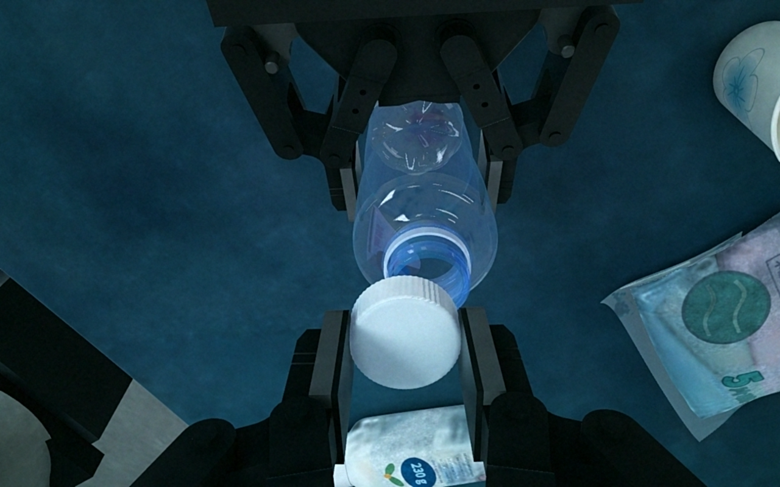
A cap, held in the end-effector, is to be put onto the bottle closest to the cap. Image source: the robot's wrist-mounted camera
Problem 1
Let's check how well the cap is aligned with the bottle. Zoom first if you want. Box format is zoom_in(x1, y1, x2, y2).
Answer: zoom_in(290, 190, 520, 420)
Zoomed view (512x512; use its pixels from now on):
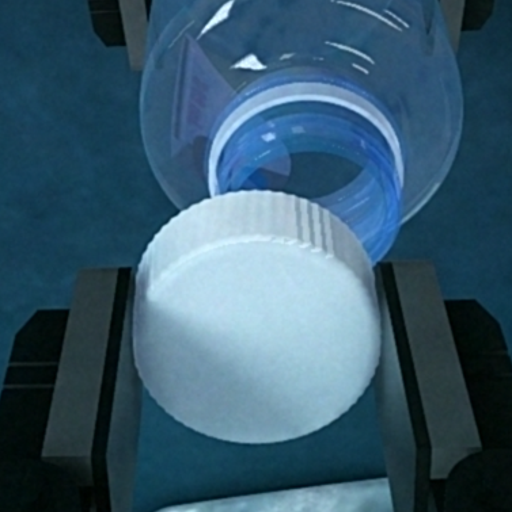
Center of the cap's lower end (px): (254, 294)
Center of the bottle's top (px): (309, 219)
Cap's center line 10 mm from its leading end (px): (256, 339)
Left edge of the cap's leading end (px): (134, 301)
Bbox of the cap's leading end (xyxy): [134, 189, 375, 392]
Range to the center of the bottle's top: 20.6 cm
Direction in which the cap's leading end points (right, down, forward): [0.00, -0.43, 0.90]
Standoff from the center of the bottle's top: 29.8 mm
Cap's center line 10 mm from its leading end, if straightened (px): (255, 343)
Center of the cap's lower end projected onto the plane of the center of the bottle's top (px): (252, 175)
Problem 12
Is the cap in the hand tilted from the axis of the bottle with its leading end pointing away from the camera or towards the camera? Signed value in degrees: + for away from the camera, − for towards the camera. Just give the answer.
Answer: 4
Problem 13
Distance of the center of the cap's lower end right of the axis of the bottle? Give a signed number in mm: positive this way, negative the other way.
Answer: -8.3
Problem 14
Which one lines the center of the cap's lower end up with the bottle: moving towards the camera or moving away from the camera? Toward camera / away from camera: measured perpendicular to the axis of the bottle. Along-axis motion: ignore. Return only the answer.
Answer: Away
